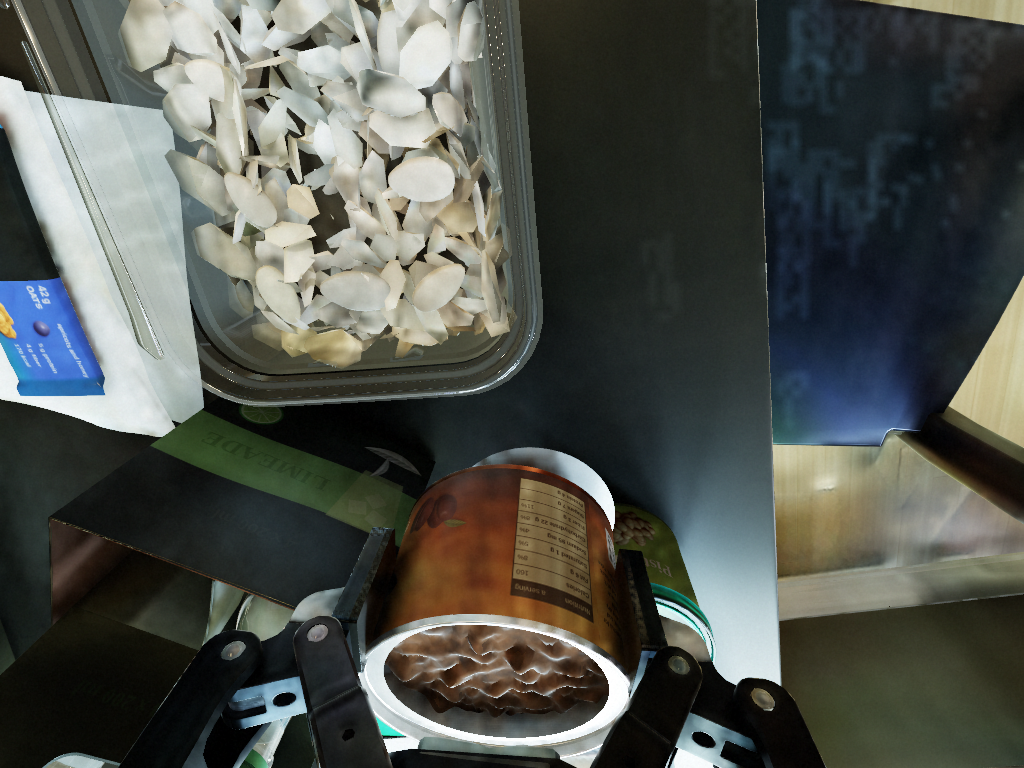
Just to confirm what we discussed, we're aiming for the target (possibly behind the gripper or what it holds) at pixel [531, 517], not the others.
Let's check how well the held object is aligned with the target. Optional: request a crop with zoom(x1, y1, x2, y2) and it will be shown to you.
zoom(320, 318, 770, 768)
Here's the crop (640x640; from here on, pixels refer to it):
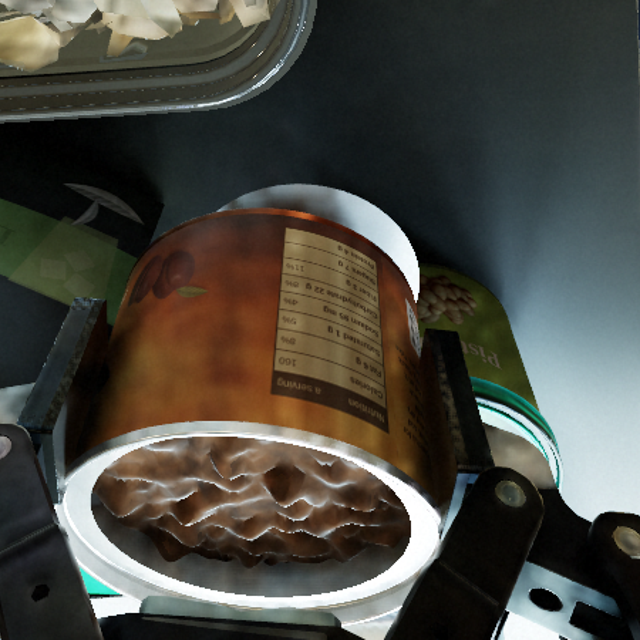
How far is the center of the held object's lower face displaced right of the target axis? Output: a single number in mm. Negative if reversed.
-8.9
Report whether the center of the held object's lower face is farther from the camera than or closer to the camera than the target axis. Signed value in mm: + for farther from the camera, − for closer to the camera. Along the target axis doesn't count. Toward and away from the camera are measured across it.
2.3
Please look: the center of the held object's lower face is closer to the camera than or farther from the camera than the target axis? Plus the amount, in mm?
Farther, 2.3 mm
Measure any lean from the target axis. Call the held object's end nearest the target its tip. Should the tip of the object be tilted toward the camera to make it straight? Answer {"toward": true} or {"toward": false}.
{"toward": false}
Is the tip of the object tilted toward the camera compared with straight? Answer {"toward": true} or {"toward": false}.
{"toward": true}
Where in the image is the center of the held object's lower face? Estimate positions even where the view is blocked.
[269, 316]
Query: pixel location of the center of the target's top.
[301, 283]
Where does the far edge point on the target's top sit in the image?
[294, 369]
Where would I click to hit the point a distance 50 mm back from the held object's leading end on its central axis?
[252, 492]
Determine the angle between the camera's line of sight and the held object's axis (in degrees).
51°
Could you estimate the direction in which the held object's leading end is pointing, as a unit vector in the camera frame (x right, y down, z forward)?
[0.07, -0.54, 0.84]
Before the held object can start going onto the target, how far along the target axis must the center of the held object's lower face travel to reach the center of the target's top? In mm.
12.5 mm
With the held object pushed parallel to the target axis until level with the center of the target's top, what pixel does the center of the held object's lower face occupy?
[272, 287]
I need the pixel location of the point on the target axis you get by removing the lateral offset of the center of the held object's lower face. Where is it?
[300, 312]
